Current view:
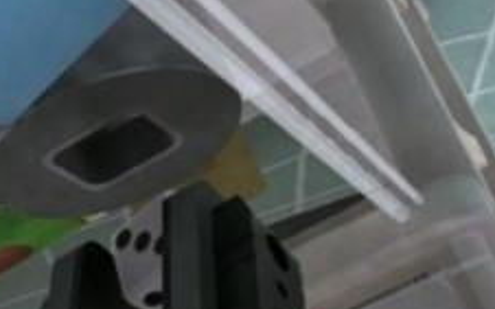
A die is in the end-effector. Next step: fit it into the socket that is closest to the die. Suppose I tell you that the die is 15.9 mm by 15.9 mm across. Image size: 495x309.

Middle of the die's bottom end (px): (165, 226)
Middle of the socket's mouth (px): (114, 150)
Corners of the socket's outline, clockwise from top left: (45, 159), (134, 108), (180, 142), (97, 188)
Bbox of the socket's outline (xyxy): [45, 108, 180, 188]
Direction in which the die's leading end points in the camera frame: [-0.20, -0.71, 0.68]
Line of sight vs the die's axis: 47°
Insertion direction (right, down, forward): [-0.31, -0.87, 0.39]
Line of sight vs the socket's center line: 62°
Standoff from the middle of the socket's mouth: 17.8 mm
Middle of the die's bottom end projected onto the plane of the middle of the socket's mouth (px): (134, 142)
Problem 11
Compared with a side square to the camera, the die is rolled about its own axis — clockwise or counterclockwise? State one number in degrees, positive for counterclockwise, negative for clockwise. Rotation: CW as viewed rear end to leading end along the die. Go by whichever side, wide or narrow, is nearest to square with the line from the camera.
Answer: 33
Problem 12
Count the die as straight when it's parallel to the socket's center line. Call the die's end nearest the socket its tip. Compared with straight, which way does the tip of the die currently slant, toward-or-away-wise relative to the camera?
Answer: Away from the camera
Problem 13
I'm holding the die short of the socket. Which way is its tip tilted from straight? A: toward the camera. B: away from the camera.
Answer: B
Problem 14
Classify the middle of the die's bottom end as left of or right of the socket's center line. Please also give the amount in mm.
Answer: 4.0 mm right
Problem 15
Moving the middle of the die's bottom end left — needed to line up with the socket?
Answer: Yes
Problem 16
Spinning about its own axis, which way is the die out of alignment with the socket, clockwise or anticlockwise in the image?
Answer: It's out anticlockwise.
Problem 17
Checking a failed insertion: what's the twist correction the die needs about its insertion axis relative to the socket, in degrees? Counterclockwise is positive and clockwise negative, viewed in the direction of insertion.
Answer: -13°
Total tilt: 20°
